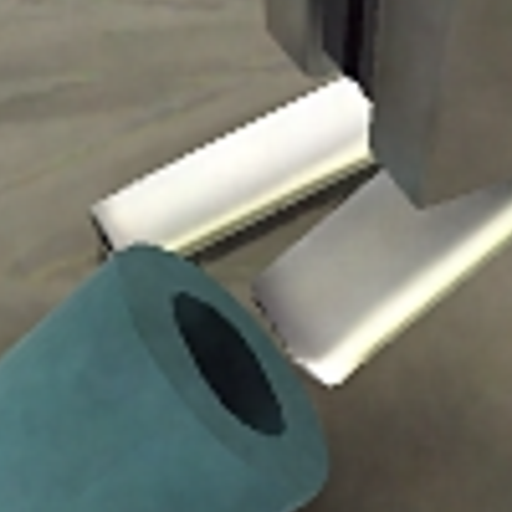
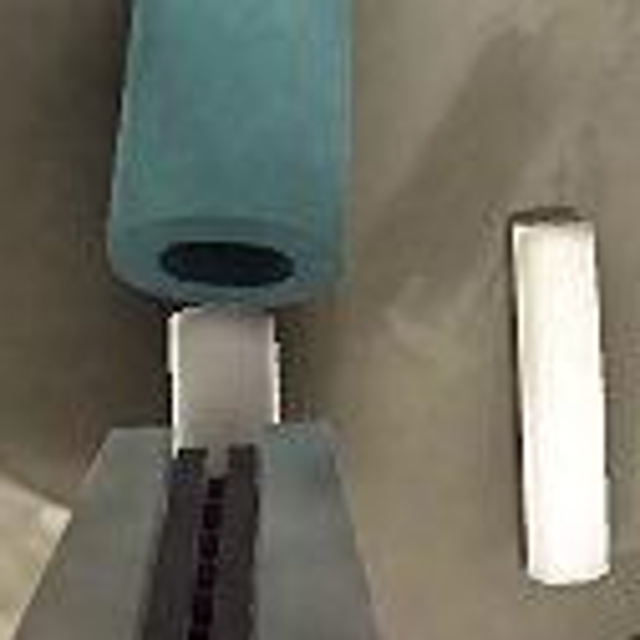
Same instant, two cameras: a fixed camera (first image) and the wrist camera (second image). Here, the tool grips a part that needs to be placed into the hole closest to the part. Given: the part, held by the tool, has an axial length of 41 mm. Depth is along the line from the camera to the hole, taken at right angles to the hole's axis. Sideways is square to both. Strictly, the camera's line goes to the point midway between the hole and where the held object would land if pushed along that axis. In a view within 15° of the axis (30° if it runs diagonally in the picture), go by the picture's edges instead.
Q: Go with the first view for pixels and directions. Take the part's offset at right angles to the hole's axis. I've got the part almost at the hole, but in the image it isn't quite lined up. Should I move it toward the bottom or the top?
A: top

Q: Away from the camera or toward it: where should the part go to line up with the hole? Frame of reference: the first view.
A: Toward it

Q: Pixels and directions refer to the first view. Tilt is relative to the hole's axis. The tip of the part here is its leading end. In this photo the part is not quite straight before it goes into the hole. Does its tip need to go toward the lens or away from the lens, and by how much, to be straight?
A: Away from the lens, 8°

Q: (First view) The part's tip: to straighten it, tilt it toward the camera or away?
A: Away, by 8°.

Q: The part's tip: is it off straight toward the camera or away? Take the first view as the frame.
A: Toward, by 8°.
